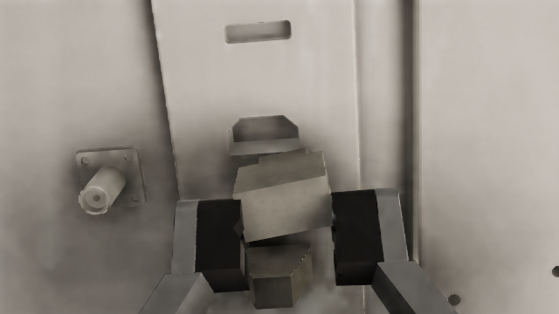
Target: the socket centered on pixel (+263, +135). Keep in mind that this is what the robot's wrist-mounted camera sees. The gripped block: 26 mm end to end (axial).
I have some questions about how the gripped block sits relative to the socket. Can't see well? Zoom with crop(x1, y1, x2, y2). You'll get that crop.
crop(200, 50, 380, 230)
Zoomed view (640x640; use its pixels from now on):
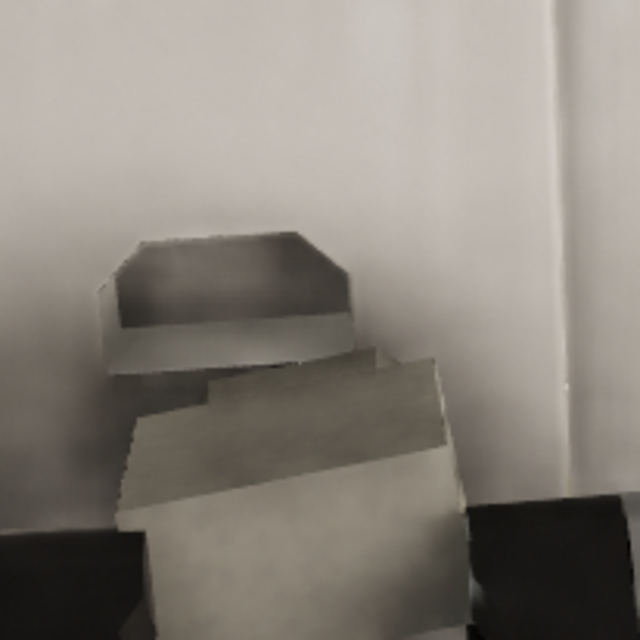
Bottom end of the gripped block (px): (304, 413)
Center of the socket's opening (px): (225, 302)
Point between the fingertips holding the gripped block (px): (310, 527)
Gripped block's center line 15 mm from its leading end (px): (302, 494)
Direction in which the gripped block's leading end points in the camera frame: [0.02, -0.35, 0.94]
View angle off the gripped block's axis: 21.5°
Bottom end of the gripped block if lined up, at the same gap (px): (223, 314)
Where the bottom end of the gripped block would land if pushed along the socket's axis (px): (304, 400)
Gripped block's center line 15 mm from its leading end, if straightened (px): (303, 491)
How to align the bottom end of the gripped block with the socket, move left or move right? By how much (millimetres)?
6.5 mm left
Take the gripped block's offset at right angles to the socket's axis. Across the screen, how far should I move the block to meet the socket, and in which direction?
6.5 mm to the left
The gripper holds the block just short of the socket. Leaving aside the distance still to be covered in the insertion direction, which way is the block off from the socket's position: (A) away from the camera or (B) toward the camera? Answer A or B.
A
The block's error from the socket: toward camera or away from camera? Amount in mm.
Away from camera, 7.3 mm.
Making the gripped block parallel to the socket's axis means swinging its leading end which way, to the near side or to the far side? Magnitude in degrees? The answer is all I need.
0.9° to the far side
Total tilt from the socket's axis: 0.9°
